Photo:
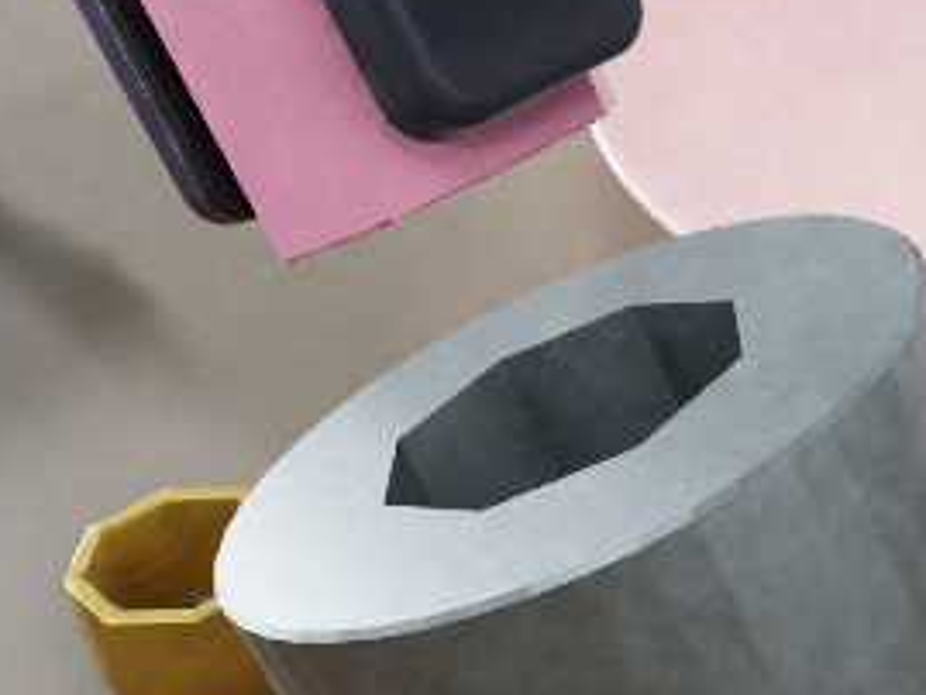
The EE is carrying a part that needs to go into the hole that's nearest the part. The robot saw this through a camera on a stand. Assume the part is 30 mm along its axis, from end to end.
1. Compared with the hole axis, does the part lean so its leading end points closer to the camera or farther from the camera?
closer
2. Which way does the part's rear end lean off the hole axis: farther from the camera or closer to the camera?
farther
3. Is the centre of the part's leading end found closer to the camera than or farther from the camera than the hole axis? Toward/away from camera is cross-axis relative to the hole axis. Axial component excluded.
farther
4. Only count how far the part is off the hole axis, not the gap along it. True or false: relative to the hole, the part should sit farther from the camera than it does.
False
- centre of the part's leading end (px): [455, 181]
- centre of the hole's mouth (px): [562, 400]
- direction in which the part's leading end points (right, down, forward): [0.40, 0.86, 0.32]
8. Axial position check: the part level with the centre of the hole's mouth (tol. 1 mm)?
no
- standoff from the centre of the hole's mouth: 0.0193 m
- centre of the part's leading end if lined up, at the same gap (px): [456, 191]
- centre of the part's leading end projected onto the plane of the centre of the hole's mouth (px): [559, 387]
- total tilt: 9.9°
